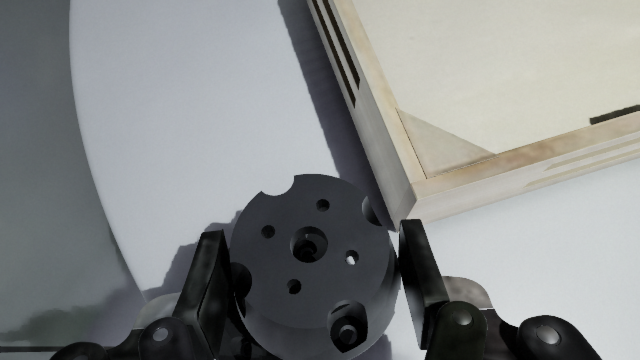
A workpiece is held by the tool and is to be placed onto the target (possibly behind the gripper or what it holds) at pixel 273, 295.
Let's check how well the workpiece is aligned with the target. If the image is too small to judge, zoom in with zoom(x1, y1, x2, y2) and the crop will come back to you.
zoom(200, 60, 500, 360)
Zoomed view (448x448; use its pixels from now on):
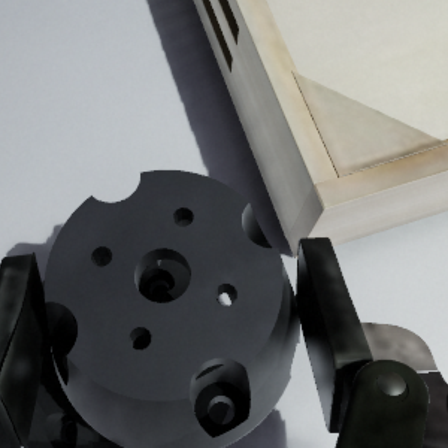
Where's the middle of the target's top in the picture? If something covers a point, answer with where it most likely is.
[109, 352]
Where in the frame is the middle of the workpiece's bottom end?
[174, 321]
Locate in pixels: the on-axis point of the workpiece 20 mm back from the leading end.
[168, 299]
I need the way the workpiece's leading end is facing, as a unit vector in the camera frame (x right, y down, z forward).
[0.05, 0.46, 0.89]
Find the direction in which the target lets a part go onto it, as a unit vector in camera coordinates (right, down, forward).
[0.03, 0.37, 0.93]
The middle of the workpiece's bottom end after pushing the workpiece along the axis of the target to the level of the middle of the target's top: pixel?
[176, 333]
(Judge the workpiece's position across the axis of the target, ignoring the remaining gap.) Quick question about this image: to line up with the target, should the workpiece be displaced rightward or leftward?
It should be displaced leftward.
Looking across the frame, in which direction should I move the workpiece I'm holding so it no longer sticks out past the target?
To the left.
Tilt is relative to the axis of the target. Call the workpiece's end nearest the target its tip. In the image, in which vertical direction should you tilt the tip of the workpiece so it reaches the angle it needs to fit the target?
Up
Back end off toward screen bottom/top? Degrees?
Toward screen top, 5.4°
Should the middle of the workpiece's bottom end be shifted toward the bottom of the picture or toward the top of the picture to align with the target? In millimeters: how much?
5.1 mm down
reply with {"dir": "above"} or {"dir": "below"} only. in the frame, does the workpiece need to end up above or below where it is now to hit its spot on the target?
{"dir": "below"}
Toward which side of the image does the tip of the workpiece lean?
Right
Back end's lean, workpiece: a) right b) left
b
